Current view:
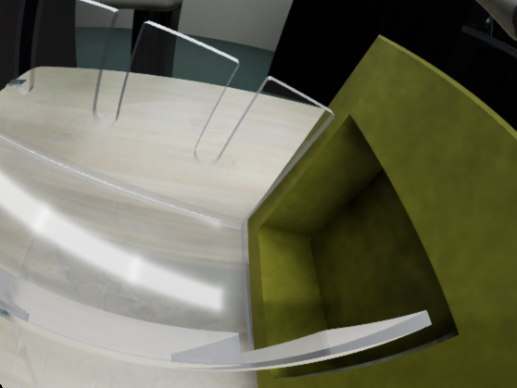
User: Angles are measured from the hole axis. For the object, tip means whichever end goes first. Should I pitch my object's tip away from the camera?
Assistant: No.
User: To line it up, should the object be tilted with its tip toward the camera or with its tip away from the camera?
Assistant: Tilt it 4° with its tip toward the camera.
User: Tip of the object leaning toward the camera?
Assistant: No
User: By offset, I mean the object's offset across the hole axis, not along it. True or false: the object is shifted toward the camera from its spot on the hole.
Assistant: False
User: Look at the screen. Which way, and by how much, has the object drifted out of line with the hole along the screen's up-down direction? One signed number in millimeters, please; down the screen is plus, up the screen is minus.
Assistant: -1.7 mm
